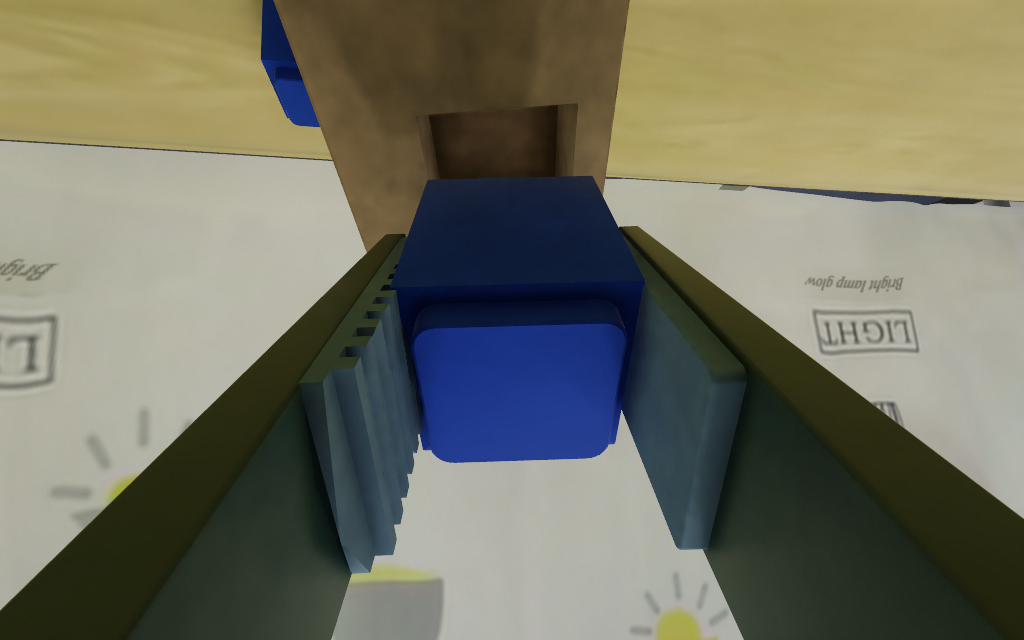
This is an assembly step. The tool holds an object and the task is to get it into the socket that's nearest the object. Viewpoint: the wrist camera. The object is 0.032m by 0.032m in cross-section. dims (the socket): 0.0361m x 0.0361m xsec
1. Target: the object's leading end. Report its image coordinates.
(511, 251)
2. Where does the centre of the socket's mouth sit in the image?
(501, 181)
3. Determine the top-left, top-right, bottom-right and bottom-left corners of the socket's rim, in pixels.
(415, 115), (578, 103), (568, 232), (440, 243)
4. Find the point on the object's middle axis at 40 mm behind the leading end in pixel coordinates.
(519, 384)
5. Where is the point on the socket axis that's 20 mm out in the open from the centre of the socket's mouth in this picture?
(508, 231)
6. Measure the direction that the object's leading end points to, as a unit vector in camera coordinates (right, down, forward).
[-0.03, -0.59, 0.80]
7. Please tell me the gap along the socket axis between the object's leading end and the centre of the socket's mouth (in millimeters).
27 mm
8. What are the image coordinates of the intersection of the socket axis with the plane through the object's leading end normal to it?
(510, 251)
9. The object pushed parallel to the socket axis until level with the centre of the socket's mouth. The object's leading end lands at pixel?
(502, 181)
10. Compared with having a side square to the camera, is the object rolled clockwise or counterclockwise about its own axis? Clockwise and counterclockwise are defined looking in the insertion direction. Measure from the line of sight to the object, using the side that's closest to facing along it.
Clockwise
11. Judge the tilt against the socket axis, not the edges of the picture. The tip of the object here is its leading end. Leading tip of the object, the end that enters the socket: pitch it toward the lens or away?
Toward the lens
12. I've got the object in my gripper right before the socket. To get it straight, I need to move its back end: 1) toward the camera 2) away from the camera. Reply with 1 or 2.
2
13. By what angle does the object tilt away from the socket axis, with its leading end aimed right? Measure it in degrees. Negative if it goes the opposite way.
2
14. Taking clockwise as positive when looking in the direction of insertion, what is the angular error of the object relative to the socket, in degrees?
2°
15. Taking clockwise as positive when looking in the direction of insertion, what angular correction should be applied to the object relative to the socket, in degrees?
-2°
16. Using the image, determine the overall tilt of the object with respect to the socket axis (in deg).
14°
